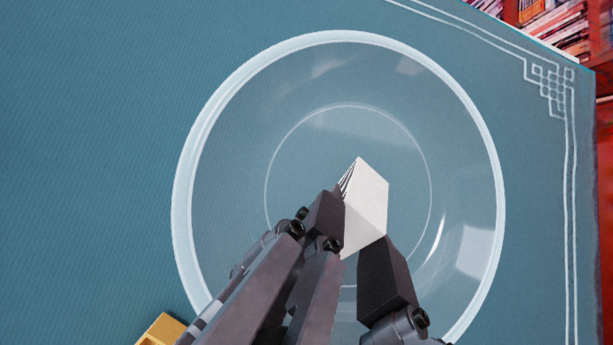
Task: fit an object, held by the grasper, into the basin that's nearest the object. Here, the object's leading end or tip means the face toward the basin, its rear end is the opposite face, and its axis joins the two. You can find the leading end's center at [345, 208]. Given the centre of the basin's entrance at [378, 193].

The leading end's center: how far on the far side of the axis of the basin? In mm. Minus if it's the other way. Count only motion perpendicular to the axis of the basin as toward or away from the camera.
-21.7
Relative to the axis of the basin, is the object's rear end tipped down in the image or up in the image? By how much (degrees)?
Down, 1°
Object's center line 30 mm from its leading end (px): [365, 217]
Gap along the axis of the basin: 3.0 mm
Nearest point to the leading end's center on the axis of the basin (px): [380, 193]
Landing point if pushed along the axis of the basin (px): [343, 208]
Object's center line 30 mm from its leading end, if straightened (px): [365, 215]
